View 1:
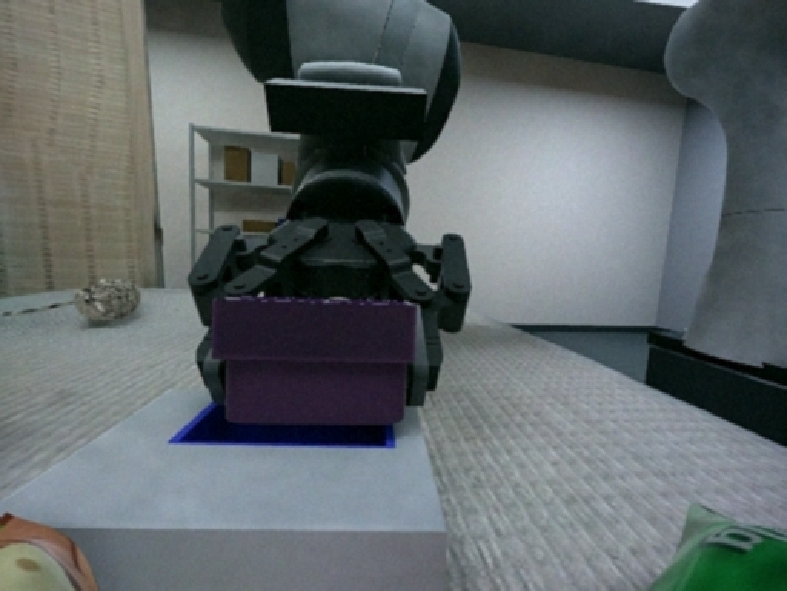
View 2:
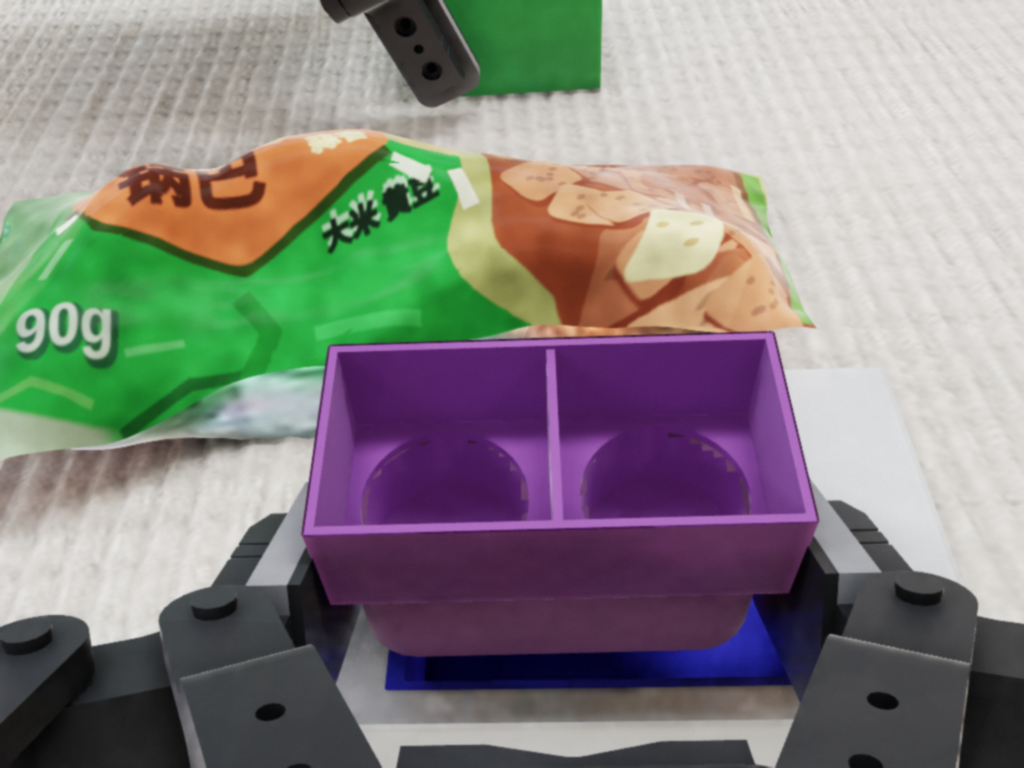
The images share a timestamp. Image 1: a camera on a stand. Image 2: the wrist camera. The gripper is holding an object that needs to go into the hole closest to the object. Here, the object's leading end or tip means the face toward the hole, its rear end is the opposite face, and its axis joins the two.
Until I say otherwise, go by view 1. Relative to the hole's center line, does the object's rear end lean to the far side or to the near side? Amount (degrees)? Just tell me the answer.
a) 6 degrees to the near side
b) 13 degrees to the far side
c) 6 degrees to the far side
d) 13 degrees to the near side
c

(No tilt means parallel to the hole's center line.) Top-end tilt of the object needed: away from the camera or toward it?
The top end needs tilting 6° toward the camera.

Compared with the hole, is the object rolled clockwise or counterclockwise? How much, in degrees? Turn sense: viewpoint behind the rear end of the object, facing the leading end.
Counterclockwise, 1 degree

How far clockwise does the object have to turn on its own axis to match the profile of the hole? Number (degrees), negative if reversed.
1

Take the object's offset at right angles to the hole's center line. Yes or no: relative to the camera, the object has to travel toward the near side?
No

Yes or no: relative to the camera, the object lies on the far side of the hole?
No

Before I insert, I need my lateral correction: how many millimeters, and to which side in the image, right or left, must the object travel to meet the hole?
8.3 mm, left

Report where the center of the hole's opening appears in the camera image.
(295, 419)

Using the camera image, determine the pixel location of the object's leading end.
(319, 409)

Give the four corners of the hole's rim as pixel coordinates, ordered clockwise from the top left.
(177, 441), (224, 397), (384, 402), (386, 446)

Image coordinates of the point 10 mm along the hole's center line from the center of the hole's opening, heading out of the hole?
(296, 392)

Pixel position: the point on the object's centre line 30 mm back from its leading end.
(322, 325)

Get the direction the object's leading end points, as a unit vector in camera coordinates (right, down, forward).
[-0.03, 1.00, 0.02]

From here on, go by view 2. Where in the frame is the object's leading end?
(554, 571)

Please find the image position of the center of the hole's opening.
(607, 586)

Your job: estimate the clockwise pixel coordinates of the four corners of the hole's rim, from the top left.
(419, 510), (786, 503), (827, 676), (403, 681)

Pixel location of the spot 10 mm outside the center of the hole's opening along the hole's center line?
(608, 551)

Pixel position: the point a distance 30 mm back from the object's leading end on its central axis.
(554, 465)

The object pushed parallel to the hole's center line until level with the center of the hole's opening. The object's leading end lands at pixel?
(555, 585)

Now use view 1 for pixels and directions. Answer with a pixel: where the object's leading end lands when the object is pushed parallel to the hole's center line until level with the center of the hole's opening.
(319, 420)
